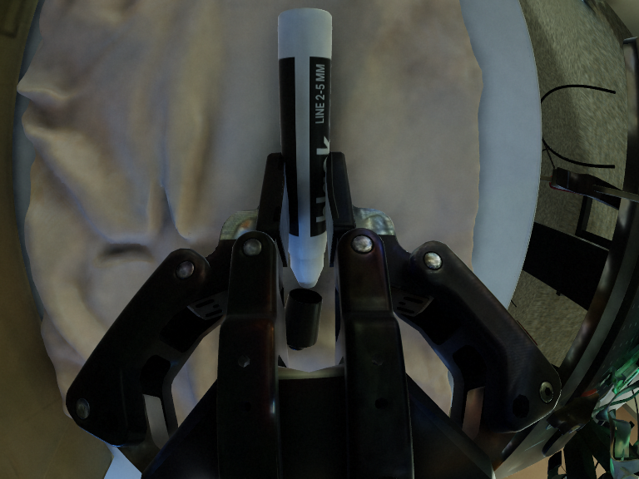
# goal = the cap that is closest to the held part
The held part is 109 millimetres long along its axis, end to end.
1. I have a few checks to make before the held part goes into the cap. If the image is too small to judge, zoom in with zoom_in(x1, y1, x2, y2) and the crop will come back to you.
zoom_in(220, 180, 380, 340)
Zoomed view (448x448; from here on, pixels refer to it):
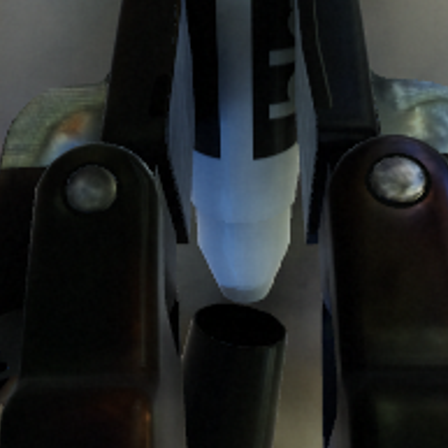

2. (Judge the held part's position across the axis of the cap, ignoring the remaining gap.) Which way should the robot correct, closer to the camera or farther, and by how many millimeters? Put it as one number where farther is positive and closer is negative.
-3 mm

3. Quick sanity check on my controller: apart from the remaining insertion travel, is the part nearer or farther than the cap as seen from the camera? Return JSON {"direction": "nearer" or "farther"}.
{"direction": "farther"}

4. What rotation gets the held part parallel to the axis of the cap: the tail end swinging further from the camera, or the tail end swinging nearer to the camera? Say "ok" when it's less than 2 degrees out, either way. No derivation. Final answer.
Further

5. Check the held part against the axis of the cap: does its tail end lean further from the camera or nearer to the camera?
Nearer

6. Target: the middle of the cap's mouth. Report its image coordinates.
[240, 324]

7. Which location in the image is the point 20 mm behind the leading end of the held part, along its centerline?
[242, 182]

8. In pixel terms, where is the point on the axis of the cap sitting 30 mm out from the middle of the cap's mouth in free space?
[274, 148]

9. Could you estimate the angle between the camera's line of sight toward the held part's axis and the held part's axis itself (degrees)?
51

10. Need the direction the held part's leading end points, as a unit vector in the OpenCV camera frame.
[-0.01, 0.87, 0.50]

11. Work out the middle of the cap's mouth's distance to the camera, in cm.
12.7 cm

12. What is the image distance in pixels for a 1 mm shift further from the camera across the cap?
2.7

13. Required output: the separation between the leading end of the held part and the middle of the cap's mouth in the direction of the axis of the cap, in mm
6

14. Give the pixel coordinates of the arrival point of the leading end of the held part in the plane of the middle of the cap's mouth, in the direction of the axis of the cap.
[239, 317]
